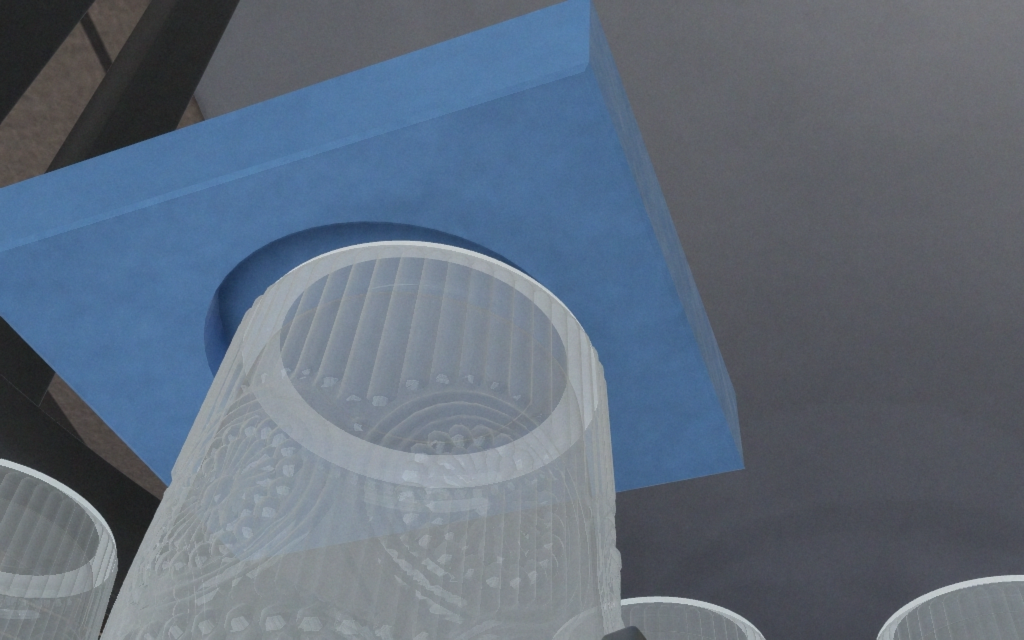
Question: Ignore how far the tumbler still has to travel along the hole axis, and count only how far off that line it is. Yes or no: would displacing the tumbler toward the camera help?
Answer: No

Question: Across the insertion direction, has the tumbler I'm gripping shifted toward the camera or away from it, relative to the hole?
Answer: It has shifted toward the camera.

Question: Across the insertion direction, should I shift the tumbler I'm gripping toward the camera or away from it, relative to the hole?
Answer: I should shift it away from the camera.

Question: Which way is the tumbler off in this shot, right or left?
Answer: It's off to the right.
